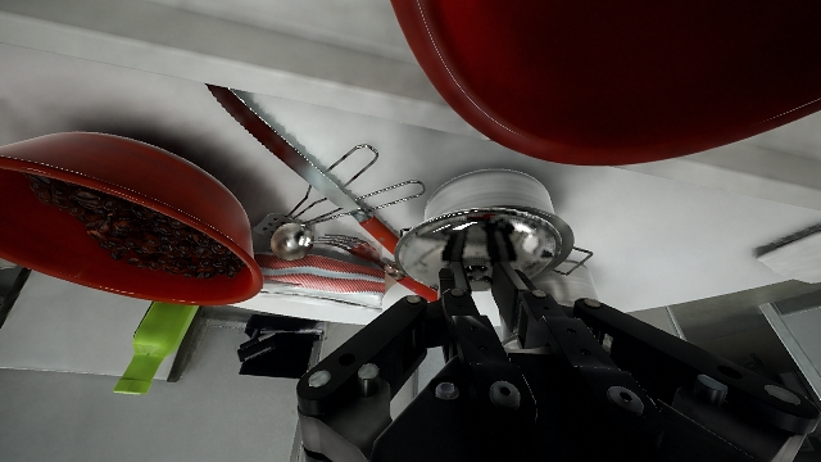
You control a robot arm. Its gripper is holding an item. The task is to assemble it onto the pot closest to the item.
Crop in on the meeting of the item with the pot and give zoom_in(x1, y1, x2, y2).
zoom_in(210, 22, 650, 462)
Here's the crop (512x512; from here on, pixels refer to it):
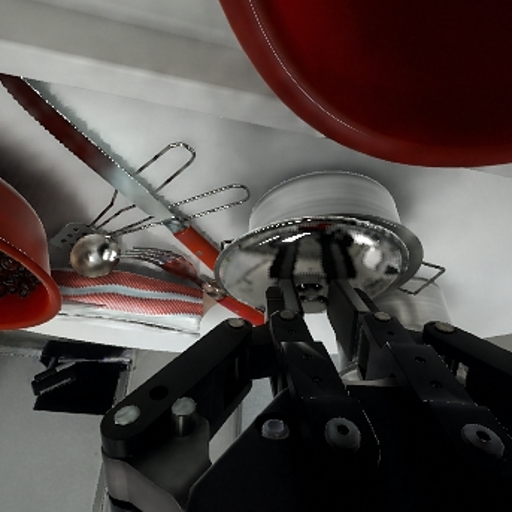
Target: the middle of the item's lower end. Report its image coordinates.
[306, 272]
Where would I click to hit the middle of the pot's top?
[325, 272]
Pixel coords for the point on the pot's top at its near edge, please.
[321, 218]
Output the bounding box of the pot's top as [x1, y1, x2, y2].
[238, 217, 424, 309]
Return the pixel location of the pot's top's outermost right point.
[423, 264]
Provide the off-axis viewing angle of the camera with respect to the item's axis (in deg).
61°
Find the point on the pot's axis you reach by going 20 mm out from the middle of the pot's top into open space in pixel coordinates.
[330, 305]
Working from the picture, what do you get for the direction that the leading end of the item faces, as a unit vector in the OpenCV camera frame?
[0.03, -0.83, 0.56]
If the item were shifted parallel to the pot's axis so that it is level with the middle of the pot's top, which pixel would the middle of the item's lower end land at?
[305, 257]
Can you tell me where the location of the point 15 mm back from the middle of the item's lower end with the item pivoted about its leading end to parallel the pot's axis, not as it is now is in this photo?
[309, 298]
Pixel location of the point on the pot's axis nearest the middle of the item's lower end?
[327, 287]
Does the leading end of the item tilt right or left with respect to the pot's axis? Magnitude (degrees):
0°
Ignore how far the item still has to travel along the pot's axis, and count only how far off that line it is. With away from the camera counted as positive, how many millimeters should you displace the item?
19.1 mm
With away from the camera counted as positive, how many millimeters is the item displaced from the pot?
-19.1 mm
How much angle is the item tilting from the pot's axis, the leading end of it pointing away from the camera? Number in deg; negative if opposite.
-1
